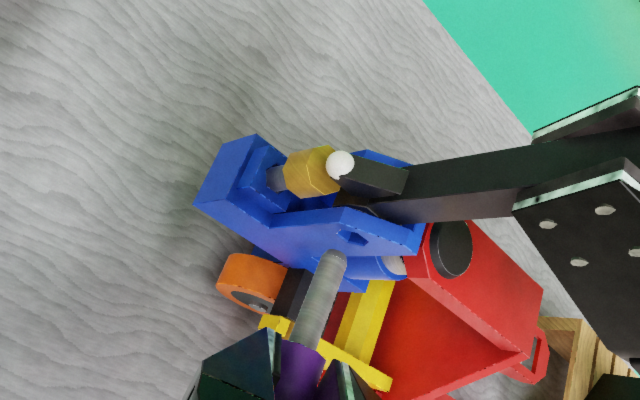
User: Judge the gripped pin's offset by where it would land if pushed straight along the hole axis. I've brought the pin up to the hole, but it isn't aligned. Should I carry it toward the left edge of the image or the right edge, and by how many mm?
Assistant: The right edge, 2.6 mm
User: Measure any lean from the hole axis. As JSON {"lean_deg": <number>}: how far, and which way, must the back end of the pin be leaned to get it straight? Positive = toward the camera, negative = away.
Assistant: {"lean_deg": -5}
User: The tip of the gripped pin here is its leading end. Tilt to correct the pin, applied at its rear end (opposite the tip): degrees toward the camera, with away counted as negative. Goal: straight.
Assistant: -5°
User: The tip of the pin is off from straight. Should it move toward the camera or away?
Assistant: toward
